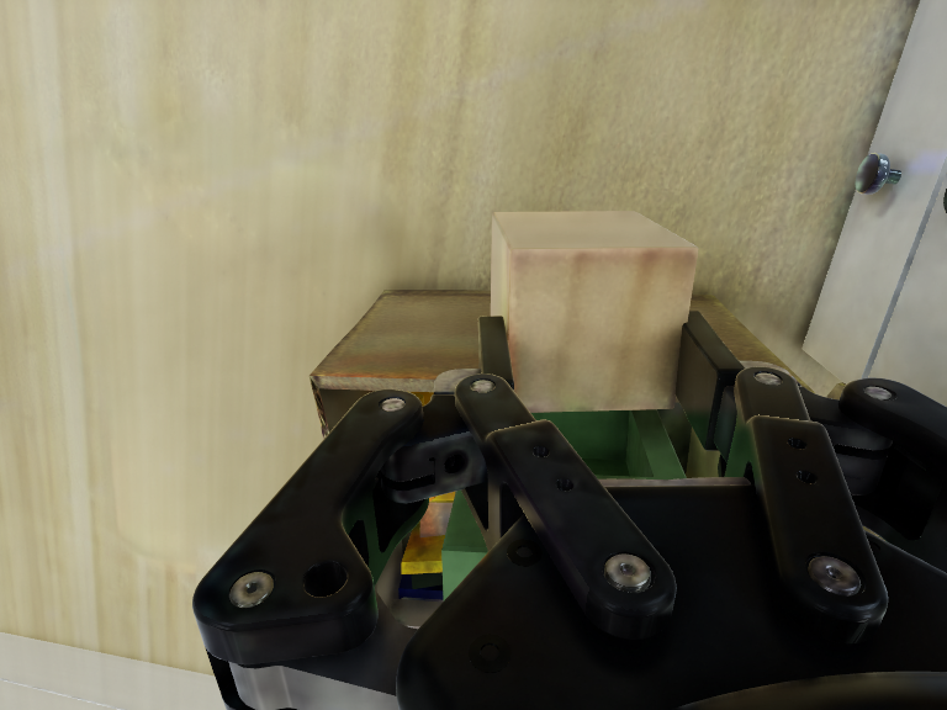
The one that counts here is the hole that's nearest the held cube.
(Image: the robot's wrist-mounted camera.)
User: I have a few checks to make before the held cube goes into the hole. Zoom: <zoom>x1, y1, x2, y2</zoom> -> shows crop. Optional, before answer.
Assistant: <zoom>350, 130, 800, 580</zoom>
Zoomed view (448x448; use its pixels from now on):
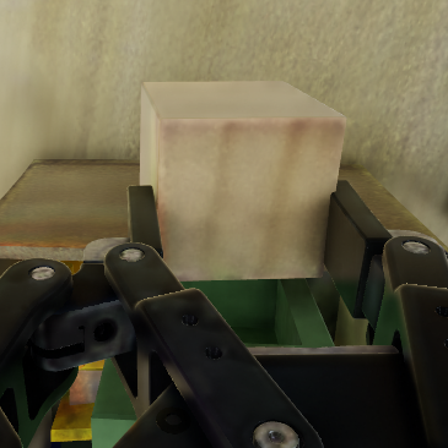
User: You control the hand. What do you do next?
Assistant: Swing the held cube's tail end 3.5° farther from the camera, pivoting on its leading end. Turn it 9.4° clockwise, as seen from its tail end. Move the held cube 11.7 mm farther from the camera. Then slide it straight in.
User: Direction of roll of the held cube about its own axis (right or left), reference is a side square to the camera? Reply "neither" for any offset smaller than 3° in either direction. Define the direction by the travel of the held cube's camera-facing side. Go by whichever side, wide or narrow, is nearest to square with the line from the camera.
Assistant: right
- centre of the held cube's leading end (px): (220, 241)
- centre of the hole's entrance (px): (218, 303)
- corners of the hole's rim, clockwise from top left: (152, 270), (278, 274), (302, 345), (143, 338)
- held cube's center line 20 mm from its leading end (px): (224, 182)
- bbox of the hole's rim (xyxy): [143, 270, 302, 345]
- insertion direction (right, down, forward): [0.01, 0.94, 0.33]
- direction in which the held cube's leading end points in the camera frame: [0.00, 0.92, 0.40]
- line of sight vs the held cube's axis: 65.4°
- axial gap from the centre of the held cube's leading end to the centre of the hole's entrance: 27.7 mm
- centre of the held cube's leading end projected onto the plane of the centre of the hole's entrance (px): (217, 319)
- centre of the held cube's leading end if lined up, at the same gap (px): (221, 229)
